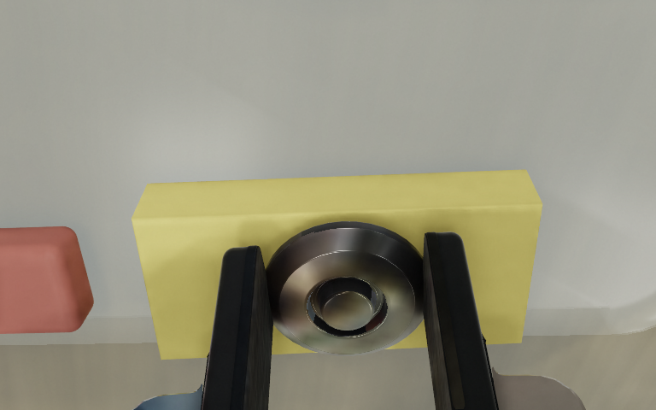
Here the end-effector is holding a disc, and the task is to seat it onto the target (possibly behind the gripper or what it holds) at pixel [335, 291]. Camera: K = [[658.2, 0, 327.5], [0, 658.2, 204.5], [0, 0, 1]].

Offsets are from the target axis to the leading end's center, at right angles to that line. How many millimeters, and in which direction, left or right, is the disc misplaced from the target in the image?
2.3 mm, right

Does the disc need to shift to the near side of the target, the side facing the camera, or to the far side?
far

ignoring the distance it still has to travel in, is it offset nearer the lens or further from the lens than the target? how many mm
nearer the lens, 2.5 mm
